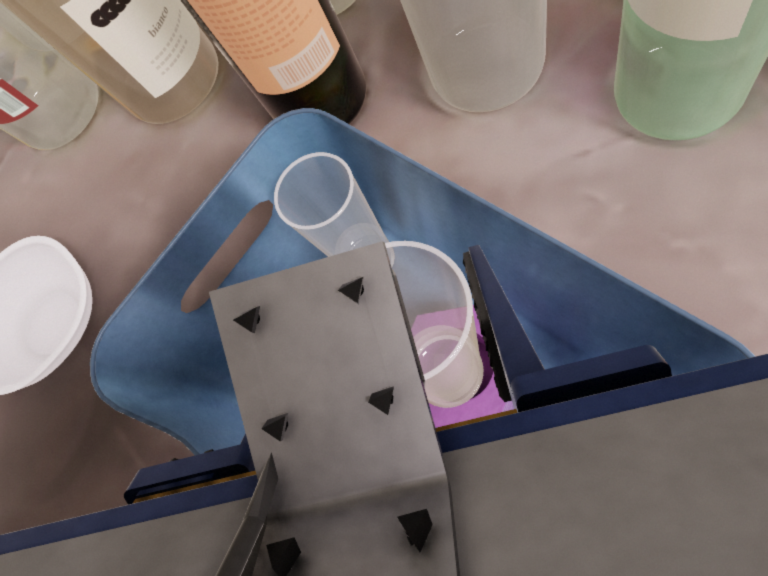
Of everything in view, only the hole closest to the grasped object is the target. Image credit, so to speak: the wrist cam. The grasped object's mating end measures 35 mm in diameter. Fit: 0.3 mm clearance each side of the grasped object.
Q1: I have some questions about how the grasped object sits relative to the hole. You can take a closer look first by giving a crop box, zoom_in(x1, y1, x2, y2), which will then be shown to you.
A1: zoom_in(370, 290, 540, 460)
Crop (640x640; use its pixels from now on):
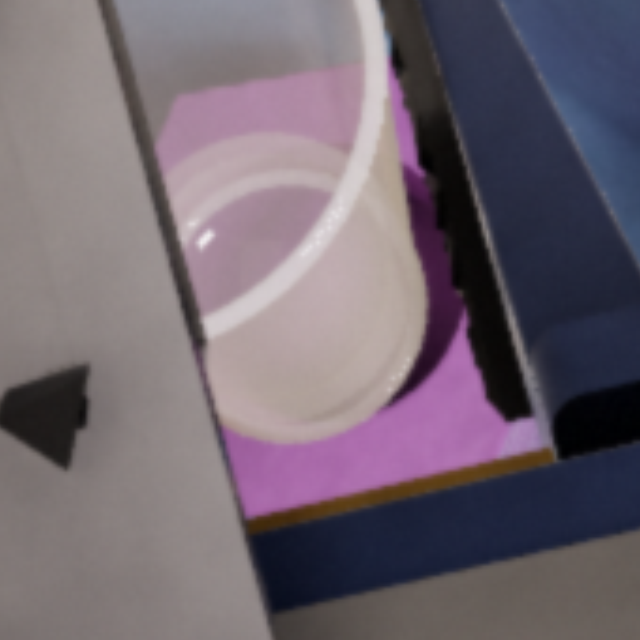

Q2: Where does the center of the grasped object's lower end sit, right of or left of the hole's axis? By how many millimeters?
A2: 3.8 mm left

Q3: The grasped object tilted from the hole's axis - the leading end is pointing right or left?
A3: left

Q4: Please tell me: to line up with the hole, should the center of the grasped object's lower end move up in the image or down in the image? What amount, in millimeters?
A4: 3.9 mm up

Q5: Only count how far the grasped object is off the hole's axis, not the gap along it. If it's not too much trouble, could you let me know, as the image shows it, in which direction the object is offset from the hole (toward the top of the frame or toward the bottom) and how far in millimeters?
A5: Toward the bottom of the frame, 3.9 mm

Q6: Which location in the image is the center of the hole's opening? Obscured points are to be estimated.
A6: (323, 278)

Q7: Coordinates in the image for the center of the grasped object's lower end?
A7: (289, 305)

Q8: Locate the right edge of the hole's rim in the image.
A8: (467, 270)

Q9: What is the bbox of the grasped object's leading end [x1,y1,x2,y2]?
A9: [155, 172, 427, 443]

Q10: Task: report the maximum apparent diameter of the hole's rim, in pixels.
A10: 283

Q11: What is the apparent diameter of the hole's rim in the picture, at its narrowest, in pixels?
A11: 277

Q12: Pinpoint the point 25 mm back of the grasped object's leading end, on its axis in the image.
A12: (257, 266)

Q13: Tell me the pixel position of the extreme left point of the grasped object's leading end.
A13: (155, 311)

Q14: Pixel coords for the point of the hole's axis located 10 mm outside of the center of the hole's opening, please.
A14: (310, 262)

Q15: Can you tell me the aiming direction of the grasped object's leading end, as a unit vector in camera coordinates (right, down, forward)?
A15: [0.25, 0.31, 0.92]

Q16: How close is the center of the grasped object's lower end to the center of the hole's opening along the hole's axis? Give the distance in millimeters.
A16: Hard to tell when looking along the axis: roughly 0 to 16 mm. A side view would help.

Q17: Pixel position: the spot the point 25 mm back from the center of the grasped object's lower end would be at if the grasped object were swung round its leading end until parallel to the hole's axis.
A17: (250, 264)

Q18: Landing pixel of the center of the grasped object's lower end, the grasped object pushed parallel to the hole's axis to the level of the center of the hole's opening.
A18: (294, 311)
